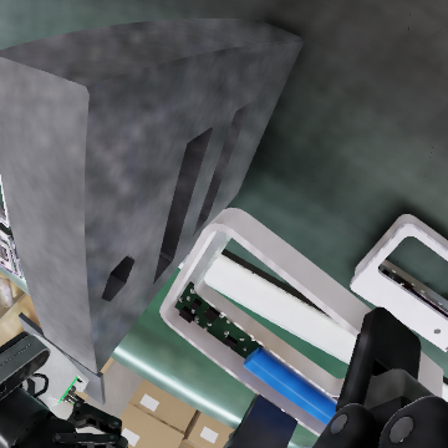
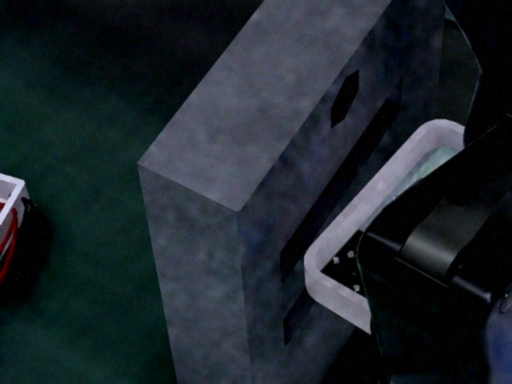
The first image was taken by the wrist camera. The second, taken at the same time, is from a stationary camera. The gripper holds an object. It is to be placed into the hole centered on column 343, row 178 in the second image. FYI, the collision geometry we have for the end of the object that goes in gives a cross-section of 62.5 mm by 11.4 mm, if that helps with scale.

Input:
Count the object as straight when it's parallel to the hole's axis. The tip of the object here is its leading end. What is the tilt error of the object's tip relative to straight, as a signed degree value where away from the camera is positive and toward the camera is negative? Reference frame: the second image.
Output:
+7°
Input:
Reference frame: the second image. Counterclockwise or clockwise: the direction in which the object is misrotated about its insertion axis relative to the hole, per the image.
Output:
clockwise
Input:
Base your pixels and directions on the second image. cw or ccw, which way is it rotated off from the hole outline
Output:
cw
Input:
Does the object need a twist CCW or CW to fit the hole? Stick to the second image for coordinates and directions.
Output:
It needs a 2° twist CCW.
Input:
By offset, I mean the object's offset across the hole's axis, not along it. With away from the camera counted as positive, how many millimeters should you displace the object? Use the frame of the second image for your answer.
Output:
14.2 mm
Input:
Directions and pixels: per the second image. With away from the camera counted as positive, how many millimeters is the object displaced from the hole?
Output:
-14.2 mm
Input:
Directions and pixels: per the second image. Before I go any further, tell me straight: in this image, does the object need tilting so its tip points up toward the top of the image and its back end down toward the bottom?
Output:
No
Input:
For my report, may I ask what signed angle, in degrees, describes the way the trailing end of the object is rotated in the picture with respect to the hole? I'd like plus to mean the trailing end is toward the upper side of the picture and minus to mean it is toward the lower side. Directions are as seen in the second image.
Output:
-4°
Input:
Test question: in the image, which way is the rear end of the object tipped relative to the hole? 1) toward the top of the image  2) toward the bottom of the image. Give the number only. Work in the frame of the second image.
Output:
2
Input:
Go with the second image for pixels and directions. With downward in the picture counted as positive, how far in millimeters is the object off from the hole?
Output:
+2.4 mm
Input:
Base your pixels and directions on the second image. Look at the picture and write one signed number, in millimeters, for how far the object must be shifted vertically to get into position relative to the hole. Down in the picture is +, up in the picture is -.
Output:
-2.4 mm
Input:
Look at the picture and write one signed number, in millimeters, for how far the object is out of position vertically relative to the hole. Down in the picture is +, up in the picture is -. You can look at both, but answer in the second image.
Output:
+2.4 mm
